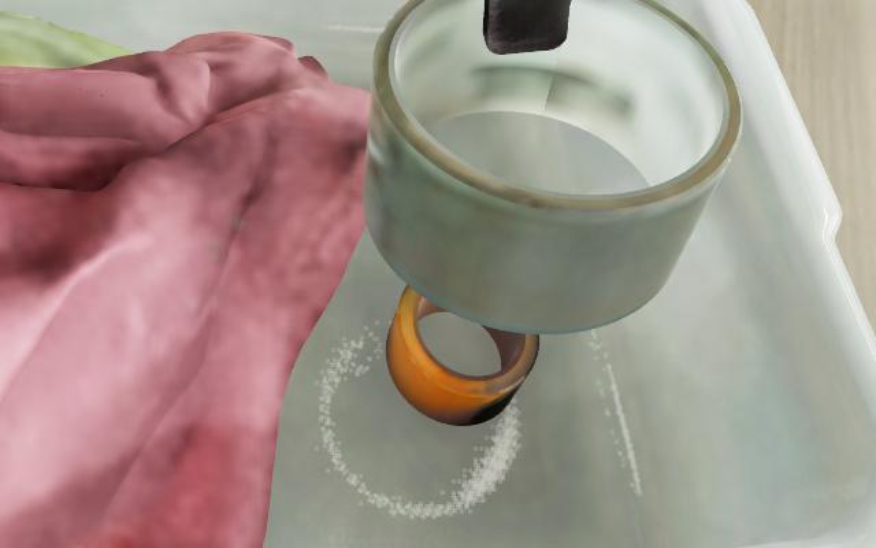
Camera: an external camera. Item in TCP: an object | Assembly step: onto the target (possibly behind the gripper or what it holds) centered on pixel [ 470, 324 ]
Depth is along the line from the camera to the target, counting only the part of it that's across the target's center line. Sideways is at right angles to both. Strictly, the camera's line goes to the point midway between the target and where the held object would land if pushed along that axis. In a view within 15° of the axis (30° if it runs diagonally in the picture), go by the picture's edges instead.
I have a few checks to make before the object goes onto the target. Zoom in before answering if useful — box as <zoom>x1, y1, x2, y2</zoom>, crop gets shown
<zoom>300, 0, 770, 470</zoom>
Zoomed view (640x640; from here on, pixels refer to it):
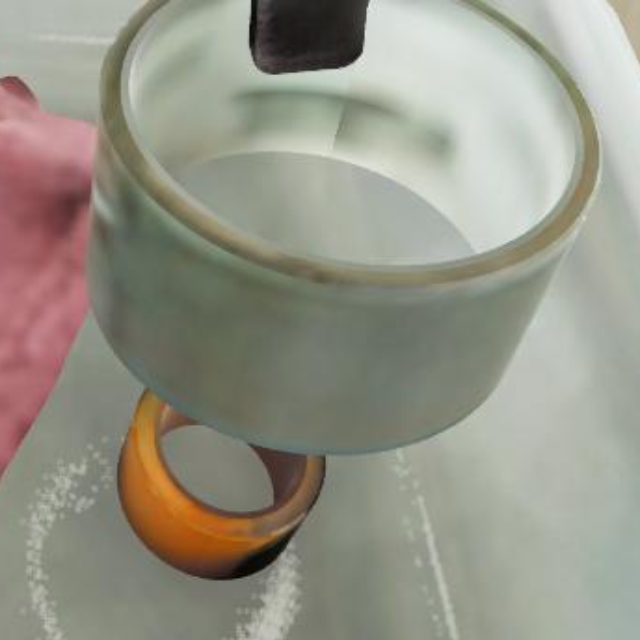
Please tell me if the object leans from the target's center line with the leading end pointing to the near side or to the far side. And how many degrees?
Near side, 3 degrees
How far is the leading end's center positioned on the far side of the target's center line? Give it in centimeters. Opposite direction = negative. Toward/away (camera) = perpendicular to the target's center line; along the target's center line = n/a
1.2
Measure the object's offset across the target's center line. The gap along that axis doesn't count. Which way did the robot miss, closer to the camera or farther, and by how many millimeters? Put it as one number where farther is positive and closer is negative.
+12 mm
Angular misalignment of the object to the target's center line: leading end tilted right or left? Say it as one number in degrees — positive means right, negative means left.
7
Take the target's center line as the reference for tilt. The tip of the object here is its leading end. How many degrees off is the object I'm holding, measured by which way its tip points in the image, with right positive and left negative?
7°
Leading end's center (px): [304, 280]
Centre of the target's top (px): [232, 441]
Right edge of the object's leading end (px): [512, 361]
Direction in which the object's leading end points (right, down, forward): [-0.11, 0.61, 0.79]
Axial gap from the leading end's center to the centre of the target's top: 4.6 cm
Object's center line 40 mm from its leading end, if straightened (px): [370, 146]
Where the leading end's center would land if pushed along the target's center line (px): [246, 398]
